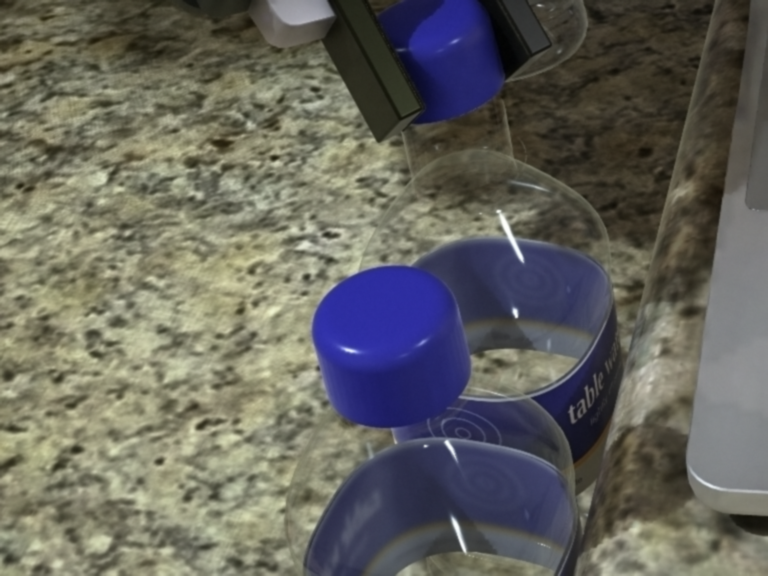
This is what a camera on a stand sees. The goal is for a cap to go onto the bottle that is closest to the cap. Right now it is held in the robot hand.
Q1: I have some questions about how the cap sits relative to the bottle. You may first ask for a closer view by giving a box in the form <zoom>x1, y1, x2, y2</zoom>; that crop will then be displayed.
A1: <zoom>330, 0, 570, 240</zoom>
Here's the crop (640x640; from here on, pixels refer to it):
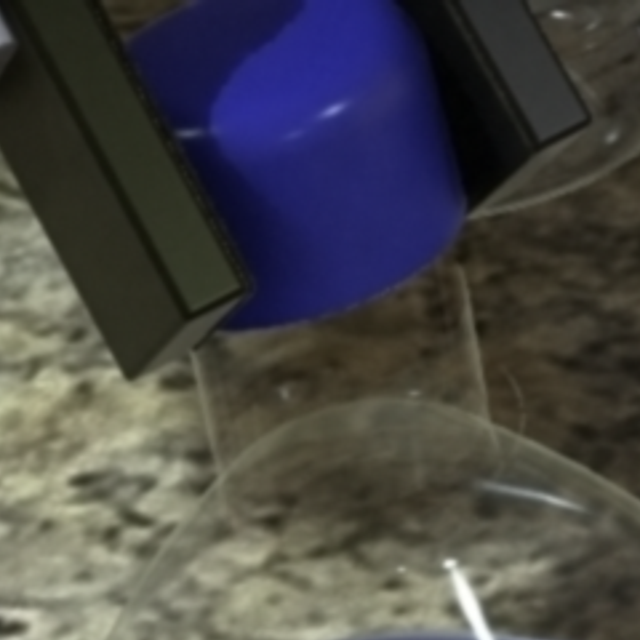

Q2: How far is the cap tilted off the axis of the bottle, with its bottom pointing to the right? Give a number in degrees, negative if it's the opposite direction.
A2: +3

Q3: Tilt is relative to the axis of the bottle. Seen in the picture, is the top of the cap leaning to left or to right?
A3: left

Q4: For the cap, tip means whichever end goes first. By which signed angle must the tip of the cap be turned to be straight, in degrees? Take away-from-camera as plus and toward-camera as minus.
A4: +7°

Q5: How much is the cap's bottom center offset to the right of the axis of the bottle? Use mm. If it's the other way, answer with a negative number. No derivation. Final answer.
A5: -2

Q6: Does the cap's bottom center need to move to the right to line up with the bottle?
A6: yes

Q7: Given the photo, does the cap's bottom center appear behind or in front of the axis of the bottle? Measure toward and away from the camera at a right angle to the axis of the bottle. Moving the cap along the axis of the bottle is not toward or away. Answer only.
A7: behind

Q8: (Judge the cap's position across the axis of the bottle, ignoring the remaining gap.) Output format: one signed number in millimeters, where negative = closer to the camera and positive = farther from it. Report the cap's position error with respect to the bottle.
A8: 4

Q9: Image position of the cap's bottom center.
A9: (295, 243)

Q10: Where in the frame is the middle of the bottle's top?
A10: (326, 308)

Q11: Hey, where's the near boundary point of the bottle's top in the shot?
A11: (343, 391)

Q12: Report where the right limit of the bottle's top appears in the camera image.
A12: (467, 279)

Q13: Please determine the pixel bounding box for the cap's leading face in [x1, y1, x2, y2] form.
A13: [125, 156, 466, 333]

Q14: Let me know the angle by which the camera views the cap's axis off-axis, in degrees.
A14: 63°

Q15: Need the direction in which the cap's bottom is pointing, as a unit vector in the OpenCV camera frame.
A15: [0.24, 0.81, 0.54]

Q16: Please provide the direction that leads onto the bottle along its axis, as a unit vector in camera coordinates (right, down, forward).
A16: [0.18, 0.74, 0.64]

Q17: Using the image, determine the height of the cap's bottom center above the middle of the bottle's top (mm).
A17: 5 mm

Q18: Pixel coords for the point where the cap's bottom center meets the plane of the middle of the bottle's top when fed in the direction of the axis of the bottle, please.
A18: (304, 288)

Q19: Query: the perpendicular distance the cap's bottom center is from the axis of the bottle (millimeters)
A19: 4 mm
